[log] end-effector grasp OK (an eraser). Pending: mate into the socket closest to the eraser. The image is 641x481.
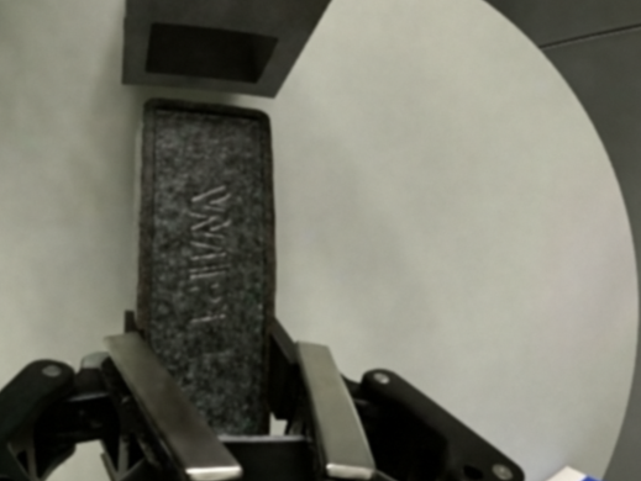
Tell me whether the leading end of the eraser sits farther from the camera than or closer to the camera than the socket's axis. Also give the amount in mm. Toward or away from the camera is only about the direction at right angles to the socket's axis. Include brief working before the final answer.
Leading end at [199, 118], socket at [209, 54]
Gap along the axis ≈ 27.3 mm
Pushed straight in, it lands at [197, 66]
Its miss has a component of 12.0 px farther from the camera
Scale that way ≈ 1.45 px/mm
Offset = 12.0 / 1.45 = 8.3 mm
Answer: 8.3 mm farther
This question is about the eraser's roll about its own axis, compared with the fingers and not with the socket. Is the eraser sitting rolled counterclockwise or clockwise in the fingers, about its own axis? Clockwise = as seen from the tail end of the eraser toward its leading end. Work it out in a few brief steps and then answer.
Across its leading end, its midline runs from [143, 114] to [254, 125]
Square in the fingers, that would run from [142, 115] to [254, 124]
So it's rolled about 2° clockwise
Answer: Clockwise
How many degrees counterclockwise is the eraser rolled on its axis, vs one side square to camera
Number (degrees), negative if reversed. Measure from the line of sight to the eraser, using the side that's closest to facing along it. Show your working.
Across its leading end, its midline runs from [143, 114] to [254, 125]
Square to the camera, that would run from [143, 119] to [256, 120]
So it's rolled about 13° clockwise
Answer: -13
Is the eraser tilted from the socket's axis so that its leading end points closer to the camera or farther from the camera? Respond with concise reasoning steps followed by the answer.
Leading end at [199, 118]
50 mm back along its center line: [200, 239]
If it were straight, that would be at [203, 236]
The difference has a component of 3.7 px farther from the camera
At about 0.83 px/mm, that's 3.7 / 0.83 = 4.5 mm
Its tail end leans asin(4.5 / 50) = 5° that way, so its leading end points closer to the camera
Answer: Closer
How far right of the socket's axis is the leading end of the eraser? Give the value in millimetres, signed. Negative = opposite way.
-5.3
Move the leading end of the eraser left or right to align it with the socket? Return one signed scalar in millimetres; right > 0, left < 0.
5.3
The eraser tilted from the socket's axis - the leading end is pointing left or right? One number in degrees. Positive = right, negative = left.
1
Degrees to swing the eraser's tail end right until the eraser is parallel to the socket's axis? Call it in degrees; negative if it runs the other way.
1
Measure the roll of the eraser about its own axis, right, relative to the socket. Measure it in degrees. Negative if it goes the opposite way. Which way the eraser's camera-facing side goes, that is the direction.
1
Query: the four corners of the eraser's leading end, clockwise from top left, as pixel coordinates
[147, 94], [267, 108], [243, 140], [139, 130]
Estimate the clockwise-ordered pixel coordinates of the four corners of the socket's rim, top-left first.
[151, 22], [280, 37], [257, 84], [144, 72]
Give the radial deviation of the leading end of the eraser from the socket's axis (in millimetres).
9.8
